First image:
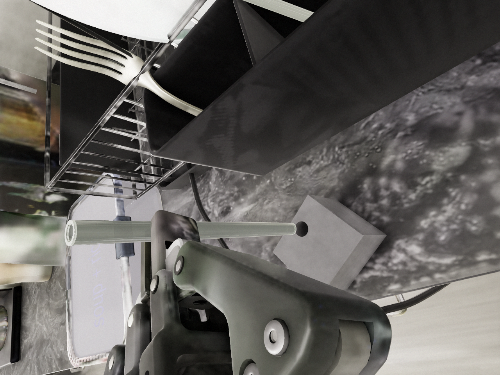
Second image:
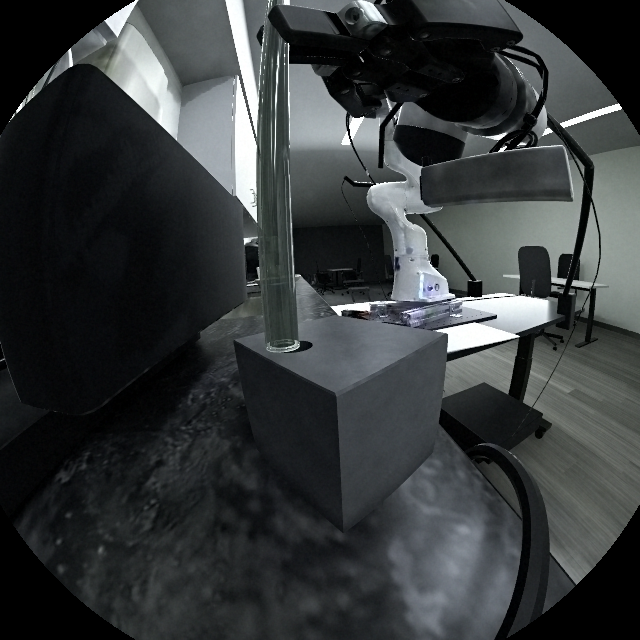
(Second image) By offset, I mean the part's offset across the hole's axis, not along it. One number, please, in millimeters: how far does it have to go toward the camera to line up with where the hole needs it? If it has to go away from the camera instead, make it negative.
-7 mm

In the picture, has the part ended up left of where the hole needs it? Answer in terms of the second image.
Yes

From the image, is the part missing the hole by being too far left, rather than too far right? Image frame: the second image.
Yes

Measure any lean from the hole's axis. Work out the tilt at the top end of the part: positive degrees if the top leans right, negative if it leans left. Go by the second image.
+2°
